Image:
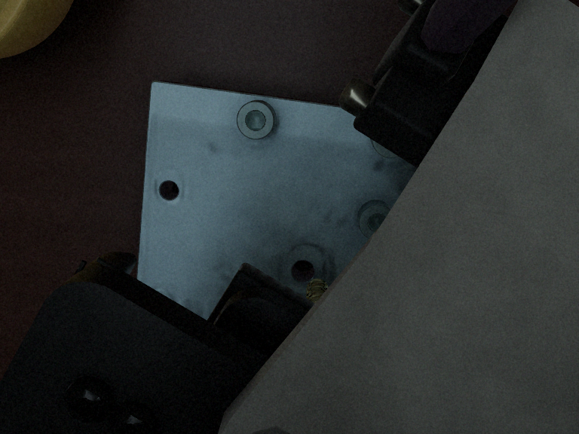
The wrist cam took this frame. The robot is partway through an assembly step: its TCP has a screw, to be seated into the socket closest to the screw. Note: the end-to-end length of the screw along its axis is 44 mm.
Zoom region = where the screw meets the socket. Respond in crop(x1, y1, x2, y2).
crop(260, 240, 360, 340)
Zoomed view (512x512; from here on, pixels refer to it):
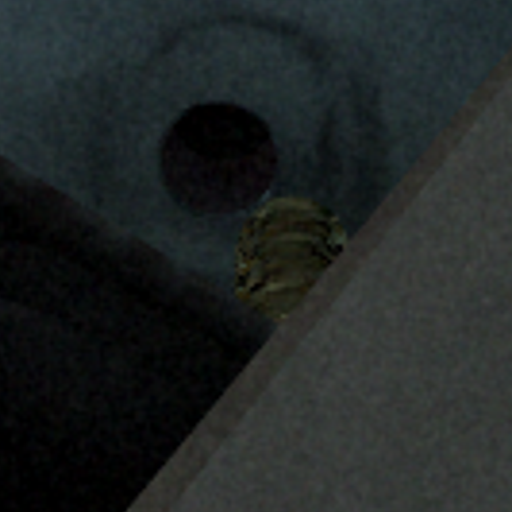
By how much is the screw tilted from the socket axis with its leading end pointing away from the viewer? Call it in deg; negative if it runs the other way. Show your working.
If it were straight, the screw would be seen about 20° from end-on
It's seen about 20° from end-on
Its rear end leans 20 - 20 = 0°
So: 0
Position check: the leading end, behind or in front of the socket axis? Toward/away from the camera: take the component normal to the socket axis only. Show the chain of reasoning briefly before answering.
Leading end at (297, 241), socket at (219, 160)
Gap along the axis ≈ 4.0 mm
Pushed straight in, it lands at (297, 221)
Its miss has a component of 56.4 px away from the viewer
Scale that way ≈ 13.61 px/mm
Offset = 56.4 / 13.61 = 4.1 mm
So: Behind
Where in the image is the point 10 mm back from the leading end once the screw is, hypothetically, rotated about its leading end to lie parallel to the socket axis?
(296, 294)
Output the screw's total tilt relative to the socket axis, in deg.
1 degree
